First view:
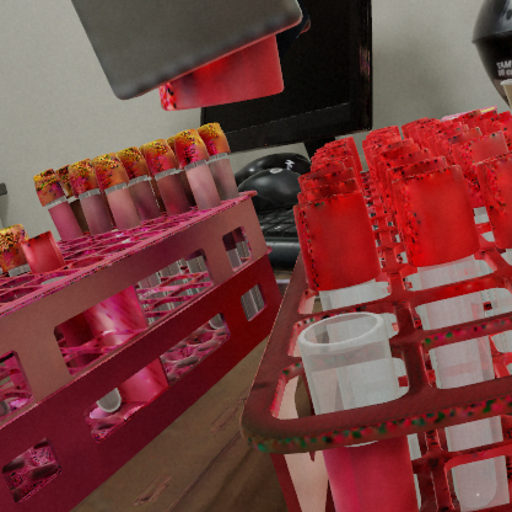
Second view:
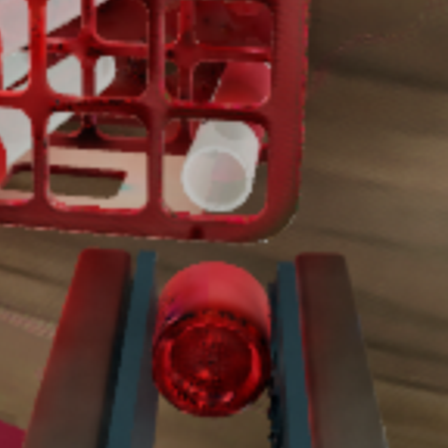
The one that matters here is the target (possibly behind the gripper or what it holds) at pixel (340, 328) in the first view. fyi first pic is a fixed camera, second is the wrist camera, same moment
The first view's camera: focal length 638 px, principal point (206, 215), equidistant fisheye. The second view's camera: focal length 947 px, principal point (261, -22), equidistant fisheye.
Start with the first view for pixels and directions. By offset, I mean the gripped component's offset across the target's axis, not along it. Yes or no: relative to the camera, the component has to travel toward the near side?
No

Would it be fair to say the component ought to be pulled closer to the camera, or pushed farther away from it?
pushed

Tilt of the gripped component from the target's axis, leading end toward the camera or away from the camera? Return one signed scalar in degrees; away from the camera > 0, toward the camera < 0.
6

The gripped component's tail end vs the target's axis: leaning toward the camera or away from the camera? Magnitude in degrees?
Toward, 6°

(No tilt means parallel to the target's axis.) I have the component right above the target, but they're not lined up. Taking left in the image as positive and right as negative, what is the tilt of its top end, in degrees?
-6°

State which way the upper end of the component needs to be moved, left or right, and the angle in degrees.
Left, 6 degrees
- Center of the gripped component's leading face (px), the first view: (223, 100)
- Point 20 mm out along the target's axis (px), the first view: (304, 173)
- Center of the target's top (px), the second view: (216, 179)
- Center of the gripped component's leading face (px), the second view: (213, 313)
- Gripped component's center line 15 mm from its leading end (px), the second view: (211, 362)
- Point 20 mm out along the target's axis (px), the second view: (201, 230)
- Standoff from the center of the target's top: 3.09 cm
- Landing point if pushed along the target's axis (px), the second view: (234, 219)
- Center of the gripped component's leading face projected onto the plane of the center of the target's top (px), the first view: (286, 346)
